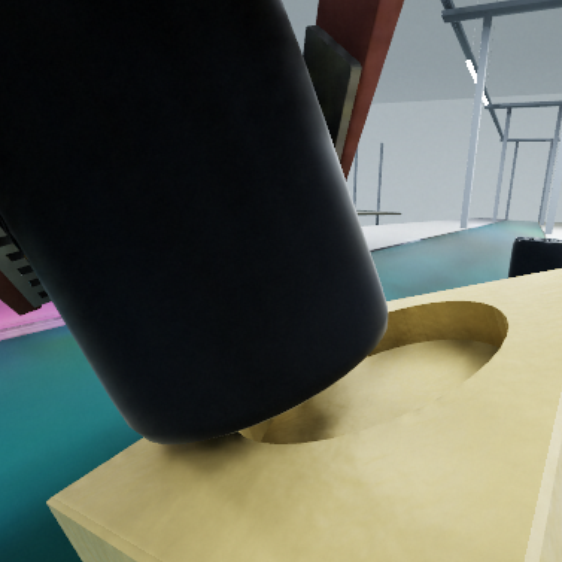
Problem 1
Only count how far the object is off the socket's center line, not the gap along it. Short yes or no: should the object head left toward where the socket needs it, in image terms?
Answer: No
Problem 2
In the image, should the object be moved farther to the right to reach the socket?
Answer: Yes
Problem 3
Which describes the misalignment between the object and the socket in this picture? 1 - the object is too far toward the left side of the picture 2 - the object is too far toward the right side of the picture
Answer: 1
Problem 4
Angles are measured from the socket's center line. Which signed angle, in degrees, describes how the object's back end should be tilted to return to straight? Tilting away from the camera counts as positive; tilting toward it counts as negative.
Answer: +4°
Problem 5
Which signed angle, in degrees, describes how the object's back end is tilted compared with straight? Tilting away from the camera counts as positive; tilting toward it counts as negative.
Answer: -4°
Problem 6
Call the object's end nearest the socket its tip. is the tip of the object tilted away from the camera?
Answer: yes
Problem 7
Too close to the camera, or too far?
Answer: Too far.
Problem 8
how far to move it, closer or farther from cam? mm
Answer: closer, 10.8 mm
